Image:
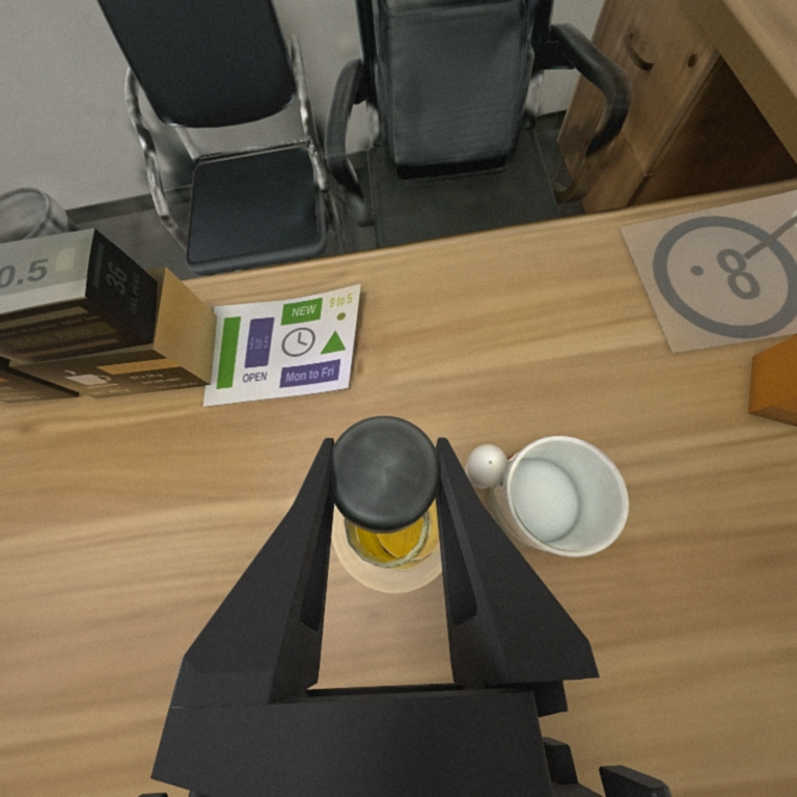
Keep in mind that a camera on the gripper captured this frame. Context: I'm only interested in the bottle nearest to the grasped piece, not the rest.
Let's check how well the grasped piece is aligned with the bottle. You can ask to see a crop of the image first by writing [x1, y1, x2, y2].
[220, 340, 500, 620]
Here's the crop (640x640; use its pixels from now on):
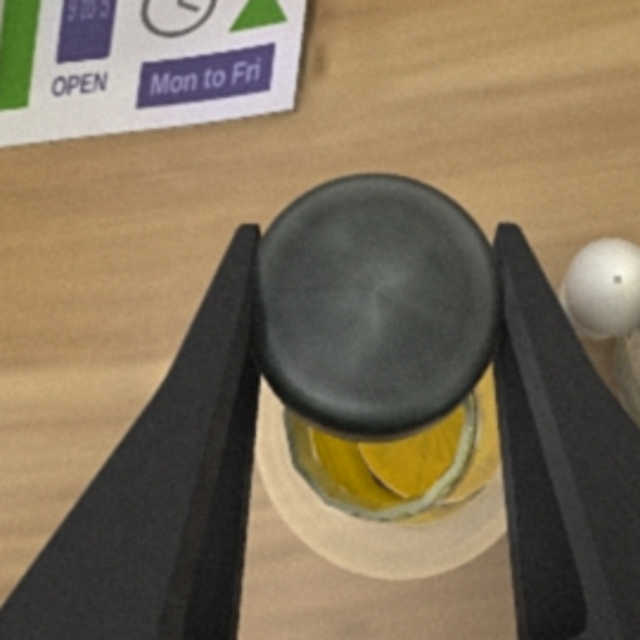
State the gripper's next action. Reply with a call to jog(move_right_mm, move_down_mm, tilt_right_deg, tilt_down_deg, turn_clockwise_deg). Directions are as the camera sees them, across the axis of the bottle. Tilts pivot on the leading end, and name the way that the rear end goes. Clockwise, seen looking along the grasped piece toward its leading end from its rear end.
jog(-1.4, 16.3, -7, 5, 0)
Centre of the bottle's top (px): (376, 414)
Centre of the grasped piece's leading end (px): (373, 314)
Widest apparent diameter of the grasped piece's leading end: 244 px
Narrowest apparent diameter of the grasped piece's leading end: 240 px
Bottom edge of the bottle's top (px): (375, 520)
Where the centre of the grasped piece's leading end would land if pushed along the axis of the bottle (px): (384, 325)
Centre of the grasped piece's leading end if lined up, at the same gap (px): (363, 414)
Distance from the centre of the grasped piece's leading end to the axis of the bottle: 1.64 cm
